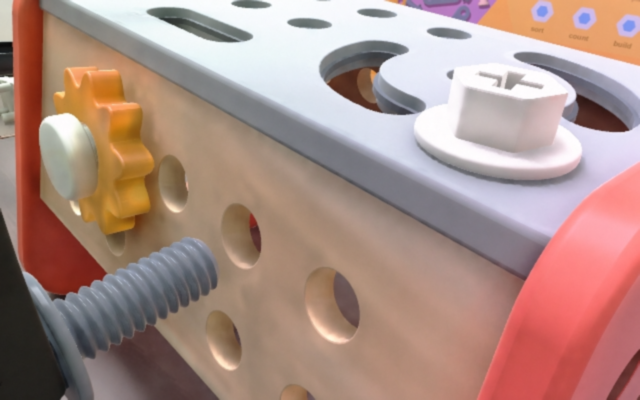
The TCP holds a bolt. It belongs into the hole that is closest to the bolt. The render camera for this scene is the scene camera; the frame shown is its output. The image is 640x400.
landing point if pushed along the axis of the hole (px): (232, 254)

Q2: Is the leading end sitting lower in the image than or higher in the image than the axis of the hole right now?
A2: lower

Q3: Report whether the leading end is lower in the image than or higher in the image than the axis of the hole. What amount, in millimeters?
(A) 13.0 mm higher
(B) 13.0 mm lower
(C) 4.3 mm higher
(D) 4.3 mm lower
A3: D

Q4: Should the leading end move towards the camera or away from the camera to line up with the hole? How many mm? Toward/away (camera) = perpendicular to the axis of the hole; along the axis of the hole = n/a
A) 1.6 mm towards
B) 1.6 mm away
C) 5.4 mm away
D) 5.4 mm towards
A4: D

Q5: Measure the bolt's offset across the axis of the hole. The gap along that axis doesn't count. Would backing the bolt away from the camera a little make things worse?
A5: Yes
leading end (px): (206, 261)
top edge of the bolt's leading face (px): (194, 235)
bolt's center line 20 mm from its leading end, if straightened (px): (133, 279)
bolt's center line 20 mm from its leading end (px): (135, 297)

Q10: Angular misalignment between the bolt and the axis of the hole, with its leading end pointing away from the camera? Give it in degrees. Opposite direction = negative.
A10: -7.2
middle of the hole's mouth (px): (240, 236)

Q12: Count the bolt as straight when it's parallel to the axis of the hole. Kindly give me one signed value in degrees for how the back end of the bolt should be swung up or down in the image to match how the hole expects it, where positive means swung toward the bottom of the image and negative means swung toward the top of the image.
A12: -12.9°

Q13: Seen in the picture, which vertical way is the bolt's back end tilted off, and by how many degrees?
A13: Down, 12.9°
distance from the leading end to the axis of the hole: 6.9 mm
